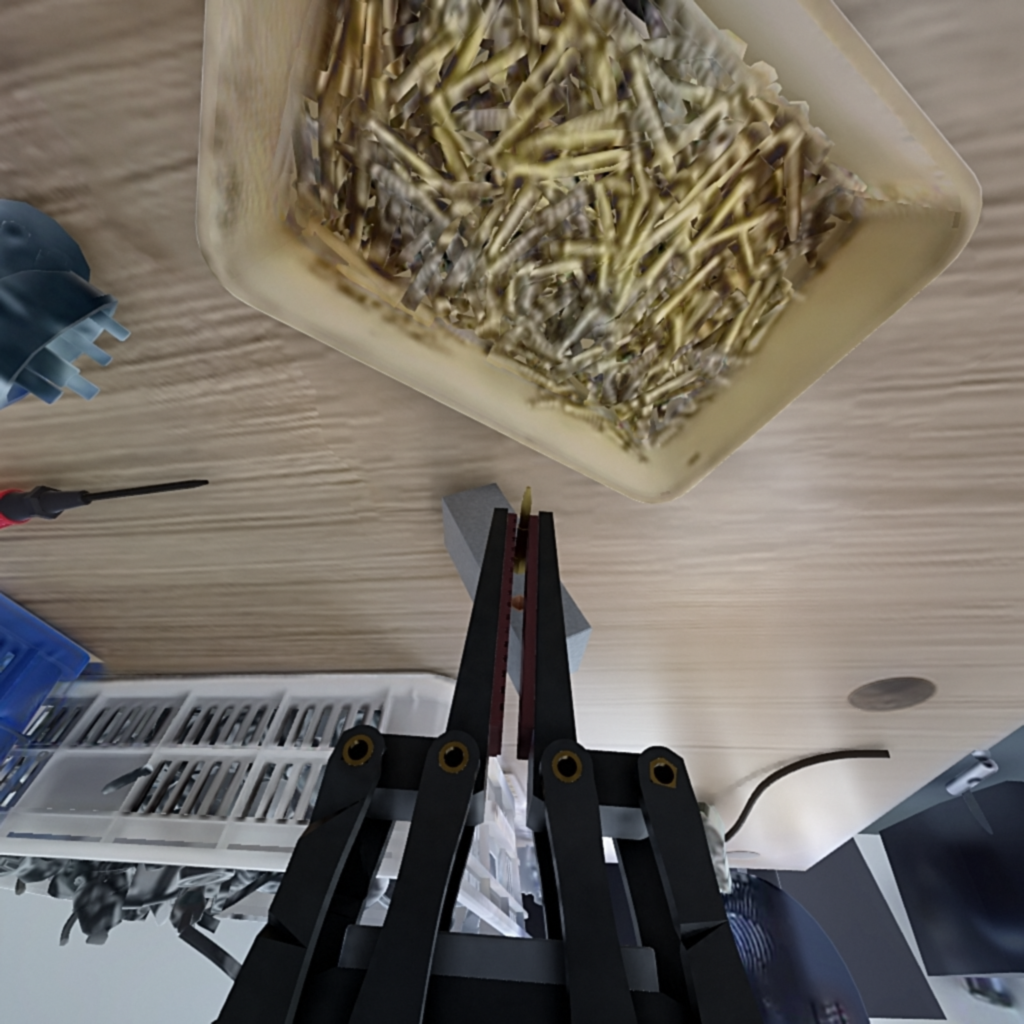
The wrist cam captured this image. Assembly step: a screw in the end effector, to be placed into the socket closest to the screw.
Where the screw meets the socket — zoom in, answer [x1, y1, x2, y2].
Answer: [390, 460, 620, 690]
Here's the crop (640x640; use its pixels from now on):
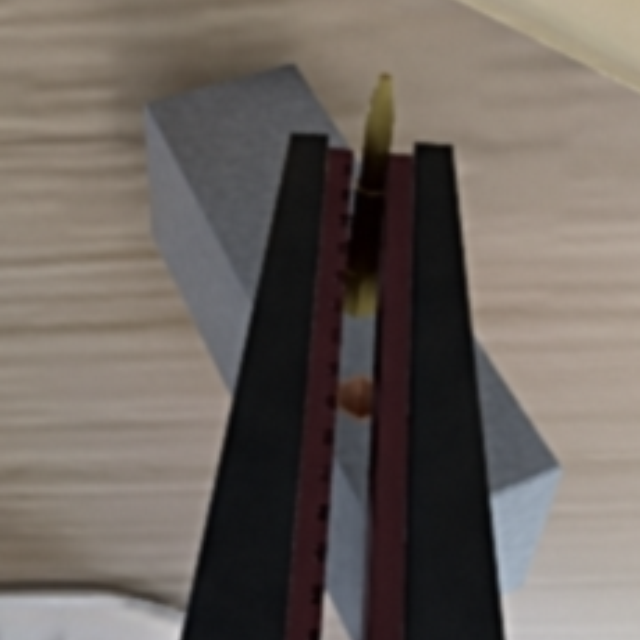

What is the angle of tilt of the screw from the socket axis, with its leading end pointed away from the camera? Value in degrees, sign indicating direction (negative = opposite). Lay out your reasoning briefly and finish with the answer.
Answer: Leading end at (357, 303)
30 mm back along its center line: (382, 99)
If it were straight, that would be at (376, 140)
The difference has a component of 49.4 px farther from the camera
At about 5.97 px/mm, that's 49.4 / 5.97 = 8.3 mm
Its rear end leans asin(8.3 / 30) = 16° that way, so its leading end points closer to the camera
Answer: -16

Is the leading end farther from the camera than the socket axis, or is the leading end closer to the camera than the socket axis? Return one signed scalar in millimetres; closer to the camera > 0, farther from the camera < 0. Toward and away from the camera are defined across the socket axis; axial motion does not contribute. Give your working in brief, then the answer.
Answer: Leading end at (357, 303), socket at (361, 398)
Gap along the axis ≈ 31.7 mm
Pushed straight in, it lands at (341, 437)
Its miss has a component of 41.8 px closer to the camera
Scale that way ≈ 5.74 px/mm
Offset = 41.8 / 5.74 = 7.3 mm
Answer: 7.3

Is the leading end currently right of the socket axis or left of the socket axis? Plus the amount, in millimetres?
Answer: 2.1 mm left

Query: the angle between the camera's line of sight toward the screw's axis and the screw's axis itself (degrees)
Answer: 54

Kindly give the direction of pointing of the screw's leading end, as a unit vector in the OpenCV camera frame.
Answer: [-0.09, 0.87, 0.49]
